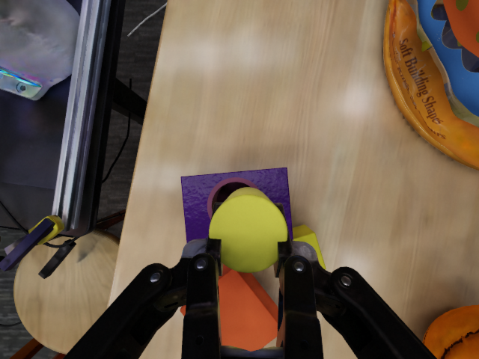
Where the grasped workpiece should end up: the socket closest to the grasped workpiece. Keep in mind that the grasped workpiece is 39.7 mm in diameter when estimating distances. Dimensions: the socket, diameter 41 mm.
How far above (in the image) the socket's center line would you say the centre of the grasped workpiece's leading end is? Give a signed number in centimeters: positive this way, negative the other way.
-0.4
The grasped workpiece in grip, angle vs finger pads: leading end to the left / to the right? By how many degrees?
1° right
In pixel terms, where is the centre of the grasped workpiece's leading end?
(247, 210)
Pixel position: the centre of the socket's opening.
(235, 206)
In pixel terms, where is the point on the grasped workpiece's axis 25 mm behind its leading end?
(247, 216)
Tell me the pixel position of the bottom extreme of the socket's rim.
(235, 230)
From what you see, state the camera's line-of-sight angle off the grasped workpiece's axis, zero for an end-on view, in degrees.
9
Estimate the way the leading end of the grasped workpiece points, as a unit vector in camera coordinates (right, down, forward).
[0.03, -0.01, 1.00]
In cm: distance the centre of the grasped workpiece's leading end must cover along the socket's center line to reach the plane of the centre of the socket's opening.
Can't tell exactly from nearly end-on: about 0 to 1.5 cm. A look from the side would help.
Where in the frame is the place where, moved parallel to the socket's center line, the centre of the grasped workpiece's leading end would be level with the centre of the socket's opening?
(247, 210)
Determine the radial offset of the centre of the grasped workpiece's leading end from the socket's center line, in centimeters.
1.1
